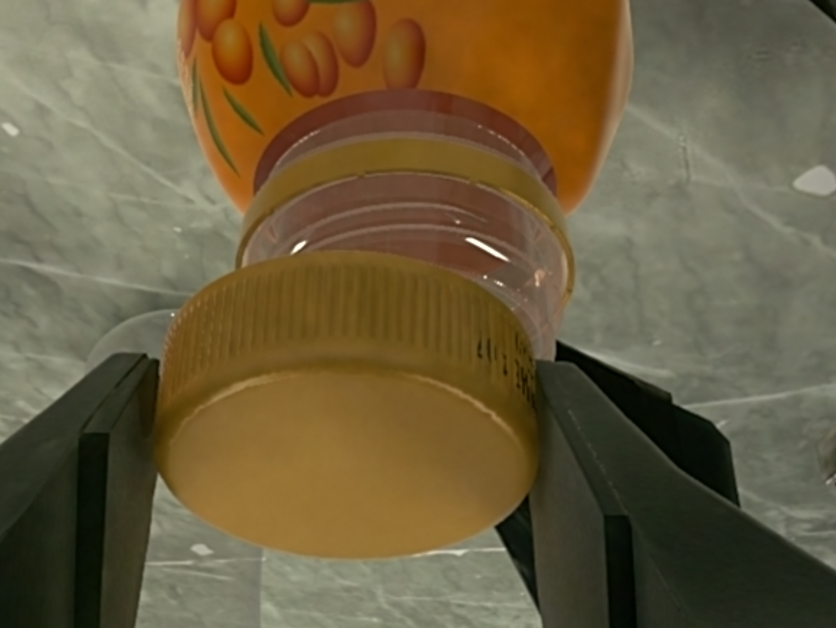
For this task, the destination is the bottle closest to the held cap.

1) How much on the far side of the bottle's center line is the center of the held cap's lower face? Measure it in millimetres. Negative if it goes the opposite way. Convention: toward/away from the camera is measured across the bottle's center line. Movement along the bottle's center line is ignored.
-4

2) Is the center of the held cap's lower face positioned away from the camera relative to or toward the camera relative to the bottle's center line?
Toward

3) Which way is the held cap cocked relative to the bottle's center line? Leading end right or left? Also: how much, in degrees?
0°

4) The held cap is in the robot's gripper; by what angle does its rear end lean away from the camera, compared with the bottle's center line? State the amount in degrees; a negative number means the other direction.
-1

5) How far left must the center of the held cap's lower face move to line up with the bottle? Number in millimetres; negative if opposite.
-6

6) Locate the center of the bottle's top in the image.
(403, 355)

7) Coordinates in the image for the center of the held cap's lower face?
(348, 367)

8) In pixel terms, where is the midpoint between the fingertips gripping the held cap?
(348, 351)

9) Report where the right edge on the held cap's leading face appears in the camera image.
(533, 372)

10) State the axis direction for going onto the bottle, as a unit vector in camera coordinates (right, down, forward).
[0.04, -0.71, 0.71]

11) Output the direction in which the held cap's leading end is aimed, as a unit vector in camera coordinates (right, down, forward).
[0.04, -0.69, 0.72]

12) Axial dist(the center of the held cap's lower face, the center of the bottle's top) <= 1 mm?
No

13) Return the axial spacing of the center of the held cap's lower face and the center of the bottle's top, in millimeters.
5

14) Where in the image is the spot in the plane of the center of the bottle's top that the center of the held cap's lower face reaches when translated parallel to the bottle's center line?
(349, 332)
